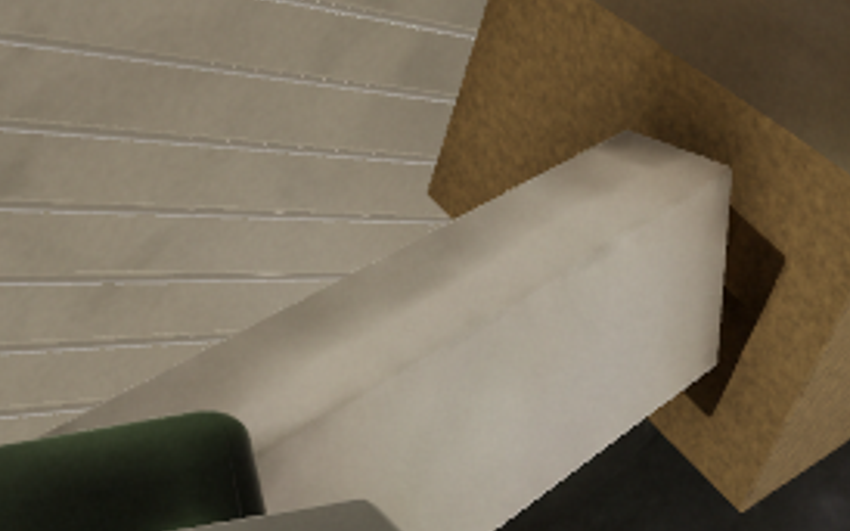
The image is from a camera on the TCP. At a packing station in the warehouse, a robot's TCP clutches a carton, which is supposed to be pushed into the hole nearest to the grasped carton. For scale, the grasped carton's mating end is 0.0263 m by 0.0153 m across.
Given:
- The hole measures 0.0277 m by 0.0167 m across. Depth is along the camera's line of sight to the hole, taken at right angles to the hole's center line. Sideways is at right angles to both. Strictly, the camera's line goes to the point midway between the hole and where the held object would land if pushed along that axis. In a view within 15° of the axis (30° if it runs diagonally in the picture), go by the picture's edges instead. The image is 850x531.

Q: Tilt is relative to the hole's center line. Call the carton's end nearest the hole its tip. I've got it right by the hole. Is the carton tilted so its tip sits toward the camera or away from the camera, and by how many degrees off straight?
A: Tip away from the camera, 5°
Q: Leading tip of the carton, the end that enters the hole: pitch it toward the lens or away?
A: Toward the lens
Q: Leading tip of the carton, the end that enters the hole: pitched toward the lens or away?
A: Away
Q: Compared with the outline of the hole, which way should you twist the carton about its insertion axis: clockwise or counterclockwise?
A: Twist it clockwise.
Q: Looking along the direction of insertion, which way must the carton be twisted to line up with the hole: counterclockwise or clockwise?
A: clockwise
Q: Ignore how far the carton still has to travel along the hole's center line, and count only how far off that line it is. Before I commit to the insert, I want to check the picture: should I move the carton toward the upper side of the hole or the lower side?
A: Move it toward the lower side in the picture.
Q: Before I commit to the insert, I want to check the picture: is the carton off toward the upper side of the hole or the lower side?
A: It's off toward the upper side in the picture.
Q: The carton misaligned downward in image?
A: No
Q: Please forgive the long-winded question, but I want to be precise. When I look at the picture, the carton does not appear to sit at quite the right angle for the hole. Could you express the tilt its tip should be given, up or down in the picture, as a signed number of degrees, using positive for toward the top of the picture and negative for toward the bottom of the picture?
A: -4°
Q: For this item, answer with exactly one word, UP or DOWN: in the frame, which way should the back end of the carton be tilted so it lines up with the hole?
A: UP
